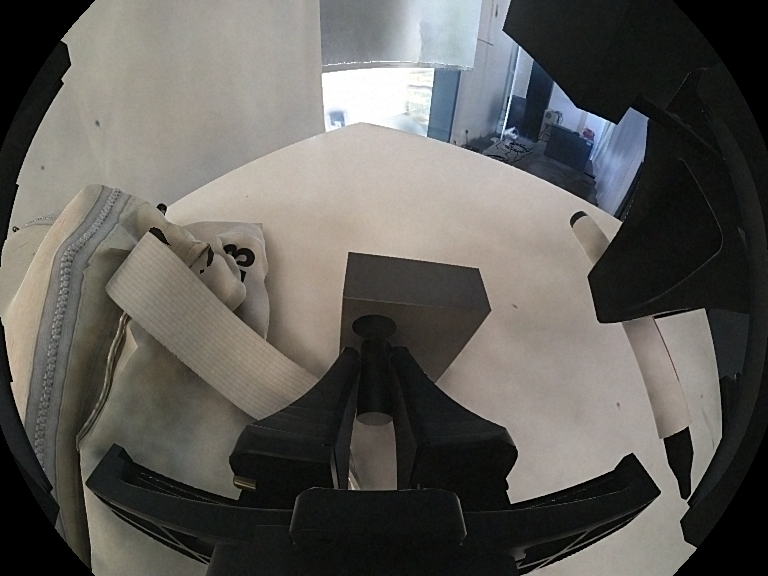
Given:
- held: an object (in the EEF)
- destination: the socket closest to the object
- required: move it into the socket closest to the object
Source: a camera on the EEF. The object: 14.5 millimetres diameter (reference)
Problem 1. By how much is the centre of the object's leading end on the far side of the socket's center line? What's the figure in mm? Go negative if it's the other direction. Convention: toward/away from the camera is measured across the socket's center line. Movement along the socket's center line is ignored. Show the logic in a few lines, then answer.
Leading end at (375, 347), socket at (374, 327)
Gap along the axis ≈ 3.5 mm
Pushed straight in, it lands at (376, 341)
Its miss has a component of 13.4 px away from the camera
Scale that way ≈ 1.18 px/mm
Offset = 13.4 / 1.18 = 11.4 mm
So: +11.4

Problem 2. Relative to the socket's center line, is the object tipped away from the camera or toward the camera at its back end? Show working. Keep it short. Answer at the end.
Leading end at (375, 347)
30 mm back along its center line: (374, 407)
If it were straight, that would be at (374, 411)
The difference has a component of 3.2 px toward the camera
At about 0.71 px/mm, that's 3.2 / 0.71 = 4.5 mm
Its back end leans asin(4.5 / 30) = 9° that way, so its leading end points away from the camera
So: toward

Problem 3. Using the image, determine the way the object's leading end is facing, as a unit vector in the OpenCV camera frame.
[0.00, -0.64, 0.77]

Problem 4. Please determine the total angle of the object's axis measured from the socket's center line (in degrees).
9°
